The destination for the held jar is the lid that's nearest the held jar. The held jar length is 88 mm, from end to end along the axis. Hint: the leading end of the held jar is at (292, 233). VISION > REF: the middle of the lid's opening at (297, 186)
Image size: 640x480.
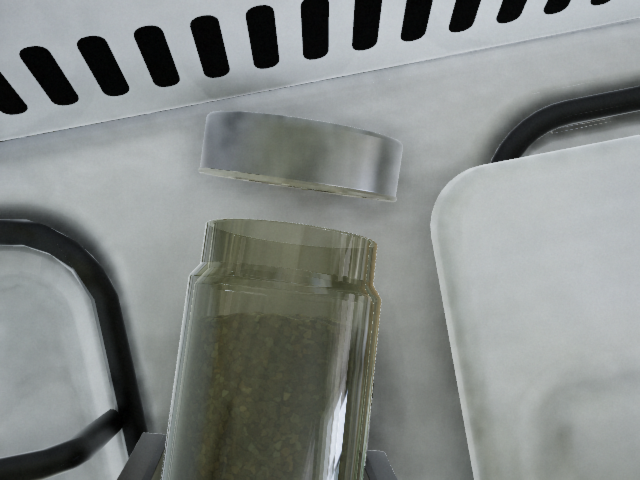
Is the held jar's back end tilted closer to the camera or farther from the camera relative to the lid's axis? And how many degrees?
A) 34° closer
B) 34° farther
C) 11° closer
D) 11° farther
C

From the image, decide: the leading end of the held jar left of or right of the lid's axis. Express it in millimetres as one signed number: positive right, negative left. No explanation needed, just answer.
0.4
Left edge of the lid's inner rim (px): (207, 173)
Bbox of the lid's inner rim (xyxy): [208, 173, 386, 199]
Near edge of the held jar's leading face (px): (293, 221)
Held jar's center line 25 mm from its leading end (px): (279, 340)
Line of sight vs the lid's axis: 89°
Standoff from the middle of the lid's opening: 11.1 mm
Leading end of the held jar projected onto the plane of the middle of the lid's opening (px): (298, 187)
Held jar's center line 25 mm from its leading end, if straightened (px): (277, 337)
